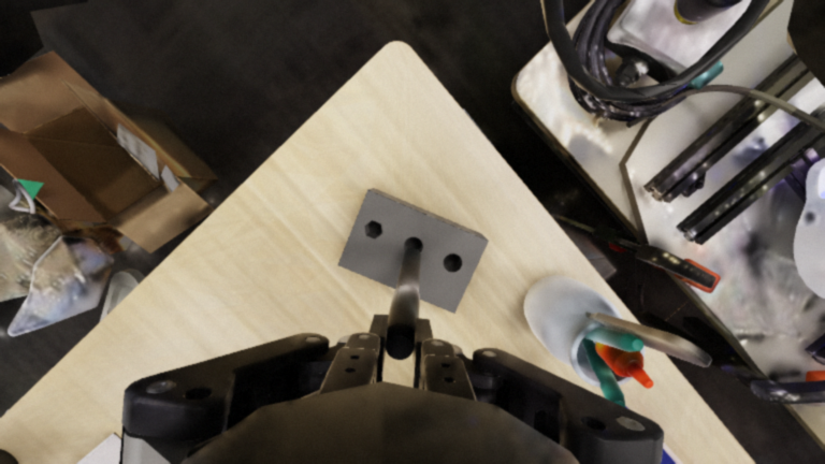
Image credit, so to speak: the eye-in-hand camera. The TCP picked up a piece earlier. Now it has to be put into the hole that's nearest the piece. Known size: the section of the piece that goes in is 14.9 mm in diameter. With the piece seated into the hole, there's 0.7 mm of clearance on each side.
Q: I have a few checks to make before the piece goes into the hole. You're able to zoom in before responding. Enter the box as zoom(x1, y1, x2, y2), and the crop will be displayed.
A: zoom(350, 200, 460, 310)
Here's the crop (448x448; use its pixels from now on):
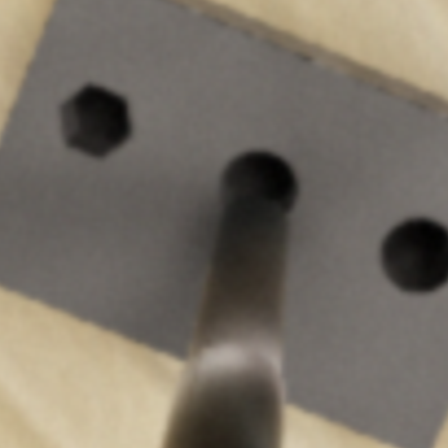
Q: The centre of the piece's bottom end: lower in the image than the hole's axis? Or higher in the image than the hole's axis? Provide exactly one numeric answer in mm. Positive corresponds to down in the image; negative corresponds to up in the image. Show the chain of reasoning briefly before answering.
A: Leading end at (253, 227), hole at (258, 189)
Gap along the axis ≈ 5.1 mm
Pushed straight in, it lands at (254, 221)
Its miss has a component of 32.6 px down in the image
Scale that way ≈ 4.62 px/mm
Offset = 32.6 / 4.62 = 7.1 mm
Answer: 7.1
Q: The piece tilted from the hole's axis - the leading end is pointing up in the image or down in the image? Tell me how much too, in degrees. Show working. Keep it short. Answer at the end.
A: Leading end at (253, 227)
50 mm back along its center line: (240, 319)
If it were straight, that would be at (247, 292)
The difference has a component of 27.3 px down in the image
At about 5.56 px/mm, that's 27.3 / 5.56 = 4.9 mm
Its rear end leans asin(4.9 / 50) = 6° that way, so its leading end points up in the image
Answer: 6° up
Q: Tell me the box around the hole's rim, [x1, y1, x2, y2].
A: [218, 150, 297, 227]
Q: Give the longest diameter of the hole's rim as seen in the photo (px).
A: 79
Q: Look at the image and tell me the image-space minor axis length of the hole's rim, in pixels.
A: 76
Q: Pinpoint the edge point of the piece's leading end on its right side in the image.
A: (290, 227)
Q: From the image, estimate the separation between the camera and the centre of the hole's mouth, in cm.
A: 29.8 cm
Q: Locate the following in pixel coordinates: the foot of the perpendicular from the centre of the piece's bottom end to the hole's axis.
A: (257, 194)
